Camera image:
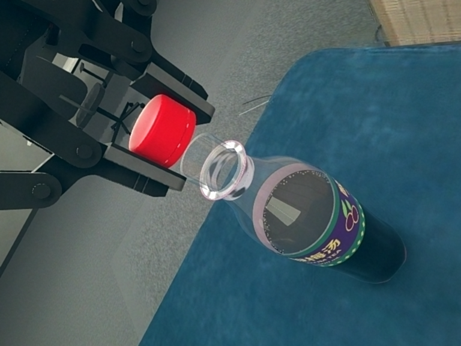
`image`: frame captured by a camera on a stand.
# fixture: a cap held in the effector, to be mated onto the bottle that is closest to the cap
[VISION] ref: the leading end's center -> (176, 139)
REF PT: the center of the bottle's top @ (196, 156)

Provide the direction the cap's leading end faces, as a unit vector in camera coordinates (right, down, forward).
[0.74, 0.39, 0.55]
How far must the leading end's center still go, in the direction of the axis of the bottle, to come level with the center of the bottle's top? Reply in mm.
10 mm
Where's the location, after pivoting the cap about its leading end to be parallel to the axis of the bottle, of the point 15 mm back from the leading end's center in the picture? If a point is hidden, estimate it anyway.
(149, 124)
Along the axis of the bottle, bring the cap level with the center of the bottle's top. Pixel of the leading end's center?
(192, 148)
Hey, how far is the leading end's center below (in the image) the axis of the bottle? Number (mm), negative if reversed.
-2
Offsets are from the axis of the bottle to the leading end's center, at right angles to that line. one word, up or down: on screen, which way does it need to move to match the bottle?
down
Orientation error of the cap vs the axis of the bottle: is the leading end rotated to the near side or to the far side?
Near side
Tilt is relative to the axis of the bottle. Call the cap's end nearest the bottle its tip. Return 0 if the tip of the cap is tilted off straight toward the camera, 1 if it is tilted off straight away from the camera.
0
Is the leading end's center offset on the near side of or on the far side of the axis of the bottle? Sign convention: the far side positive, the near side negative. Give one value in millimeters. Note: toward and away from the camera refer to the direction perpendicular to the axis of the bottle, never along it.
+7
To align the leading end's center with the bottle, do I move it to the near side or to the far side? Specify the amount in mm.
Near side, 7 mm
